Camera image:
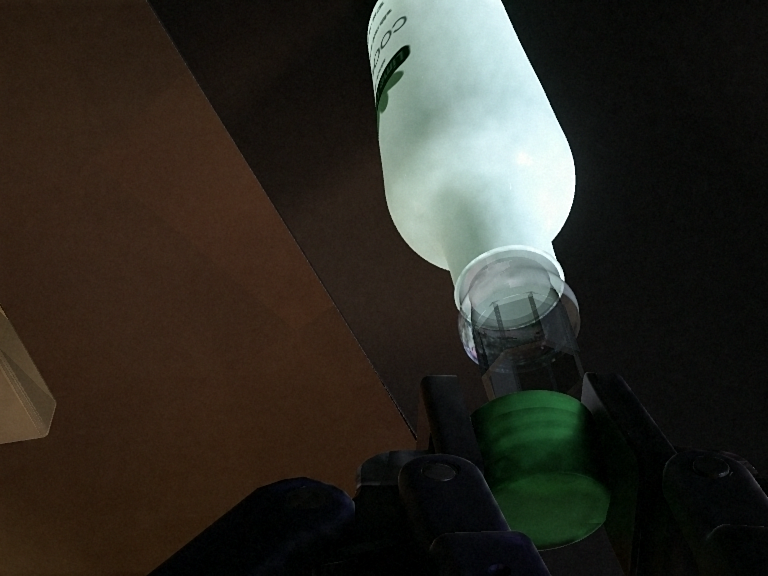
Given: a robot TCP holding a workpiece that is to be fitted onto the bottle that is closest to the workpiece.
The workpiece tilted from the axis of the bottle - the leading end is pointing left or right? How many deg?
right, 3°

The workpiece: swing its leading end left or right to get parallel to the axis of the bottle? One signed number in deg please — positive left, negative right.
+3

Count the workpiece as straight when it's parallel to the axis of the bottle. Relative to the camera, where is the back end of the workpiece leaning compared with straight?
Away from the camera

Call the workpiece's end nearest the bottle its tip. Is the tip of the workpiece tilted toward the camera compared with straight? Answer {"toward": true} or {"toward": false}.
{"toward": true}

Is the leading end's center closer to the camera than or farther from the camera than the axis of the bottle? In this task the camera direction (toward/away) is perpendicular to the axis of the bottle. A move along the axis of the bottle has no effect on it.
closer

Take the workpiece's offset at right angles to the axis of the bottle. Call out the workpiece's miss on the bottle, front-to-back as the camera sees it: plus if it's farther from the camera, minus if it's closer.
-2.7 mm

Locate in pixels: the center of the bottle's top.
(534, 378)

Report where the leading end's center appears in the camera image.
(525, 432)

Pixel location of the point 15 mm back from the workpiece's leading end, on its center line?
(538, 502)

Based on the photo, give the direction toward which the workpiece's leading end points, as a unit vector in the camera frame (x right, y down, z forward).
[-0.04, -0.69, 0.72]

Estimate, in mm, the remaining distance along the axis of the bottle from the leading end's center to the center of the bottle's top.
14.9 mm

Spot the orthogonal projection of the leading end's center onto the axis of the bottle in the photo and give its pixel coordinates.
(550, 436)

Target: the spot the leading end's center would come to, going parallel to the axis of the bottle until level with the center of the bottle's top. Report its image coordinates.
(511, 374)
